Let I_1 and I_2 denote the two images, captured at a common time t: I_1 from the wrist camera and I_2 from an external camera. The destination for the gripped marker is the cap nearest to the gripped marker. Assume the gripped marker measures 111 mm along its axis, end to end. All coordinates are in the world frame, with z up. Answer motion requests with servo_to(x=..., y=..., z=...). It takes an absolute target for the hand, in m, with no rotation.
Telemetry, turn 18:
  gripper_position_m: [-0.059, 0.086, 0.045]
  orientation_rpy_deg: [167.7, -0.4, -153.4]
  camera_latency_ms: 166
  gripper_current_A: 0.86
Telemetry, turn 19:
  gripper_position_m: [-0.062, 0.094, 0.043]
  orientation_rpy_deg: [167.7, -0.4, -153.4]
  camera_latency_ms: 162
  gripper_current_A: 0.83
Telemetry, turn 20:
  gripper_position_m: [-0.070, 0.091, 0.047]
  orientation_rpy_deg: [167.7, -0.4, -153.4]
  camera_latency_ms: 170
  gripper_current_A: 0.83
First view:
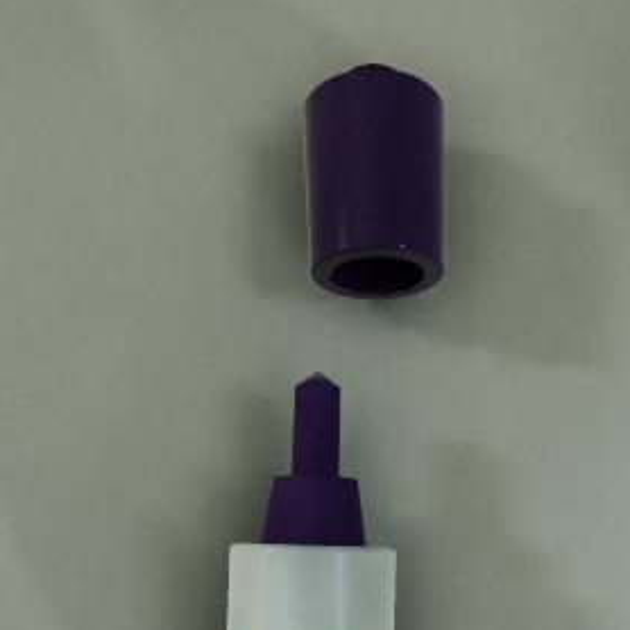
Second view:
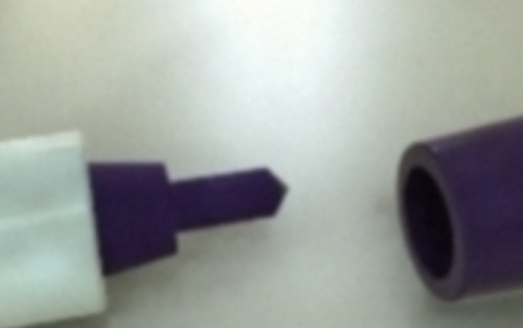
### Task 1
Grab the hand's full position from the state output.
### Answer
[-0.070, 0.091, 0.047]
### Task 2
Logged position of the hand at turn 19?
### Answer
[-0.062, 0.094, 0.043]
